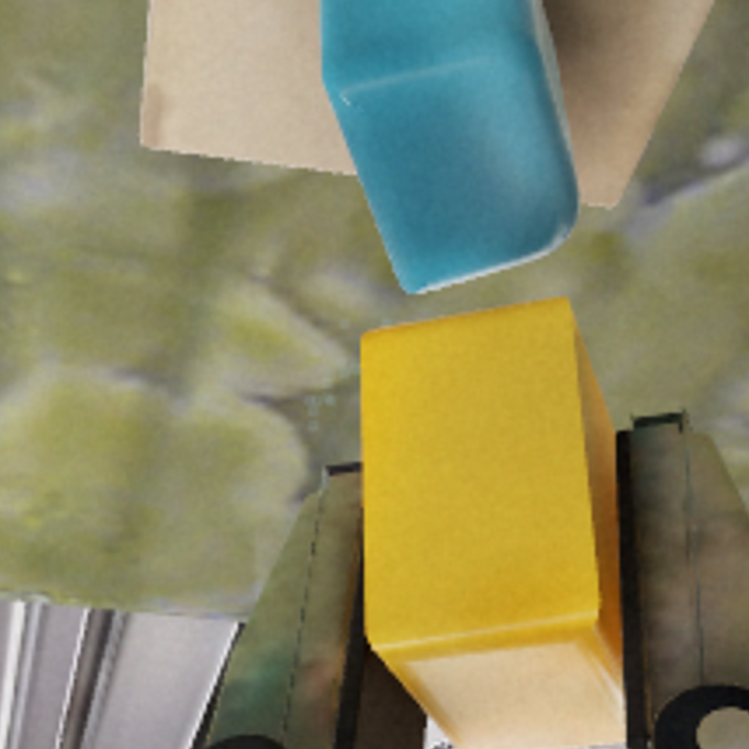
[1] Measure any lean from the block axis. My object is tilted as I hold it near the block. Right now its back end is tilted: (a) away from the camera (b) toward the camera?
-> a
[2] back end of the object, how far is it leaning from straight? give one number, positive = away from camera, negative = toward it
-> +7.2°
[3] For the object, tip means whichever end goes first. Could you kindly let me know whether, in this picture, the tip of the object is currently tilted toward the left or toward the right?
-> The tip is tilted toward the right.
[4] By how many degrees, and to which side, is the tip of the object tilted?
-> 2.2° to the right
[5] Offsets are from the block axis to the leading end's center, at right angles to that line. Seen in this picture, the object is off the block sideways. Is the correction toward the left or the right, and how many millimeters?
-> Toward the left, 1.1 mm
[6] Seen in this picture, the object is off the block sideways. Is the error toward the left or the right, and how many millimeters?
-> Toward the right, 1.1 mm
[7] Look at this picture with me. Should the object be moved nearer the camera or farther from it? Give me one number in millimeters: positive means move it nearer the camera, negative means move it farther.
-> +12.2 mm
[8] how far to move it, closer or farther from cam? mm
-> closer, 12.2 mm
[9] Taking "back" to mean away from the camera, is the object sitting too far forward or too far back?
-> too far back
